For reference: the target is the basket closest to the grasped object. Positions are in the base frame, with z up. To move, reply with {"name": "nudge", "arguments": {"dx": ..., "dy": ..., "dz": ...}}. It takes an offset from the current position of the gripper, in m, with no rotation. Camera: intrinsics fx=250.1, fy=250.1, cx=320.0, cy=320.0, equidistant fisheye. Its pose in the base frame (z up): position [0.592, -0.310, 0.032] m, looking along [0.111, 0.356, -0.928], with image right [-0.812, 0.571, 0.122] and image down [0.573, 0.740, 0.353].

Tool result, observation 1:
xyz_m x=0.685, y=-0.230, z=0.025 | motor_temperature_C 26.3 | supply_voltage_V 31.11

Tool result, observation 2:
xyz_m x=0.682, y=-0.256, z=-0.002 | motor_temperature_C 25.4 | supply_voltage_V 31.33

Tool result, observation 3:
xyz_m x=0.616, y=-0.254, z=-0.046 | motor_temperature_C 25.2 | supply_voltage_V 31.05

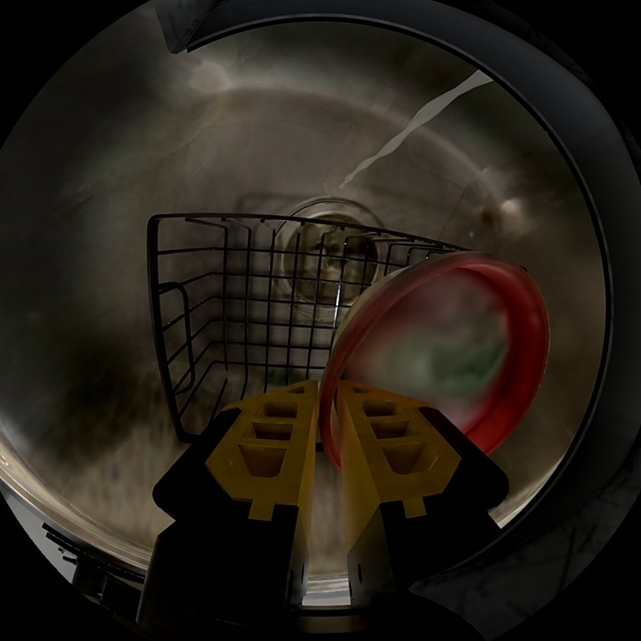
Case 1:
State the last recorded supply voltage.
31.05 V
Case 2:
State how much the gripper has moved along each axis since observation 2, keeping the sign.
x=-0.066, y=0.002, z=-0.044
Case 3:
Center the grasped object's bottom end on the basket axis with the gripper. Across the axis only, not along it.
{"name": "nudge", "arguments": {"dx": 0.032, "dy": -0.001, "dz": 0.000}}
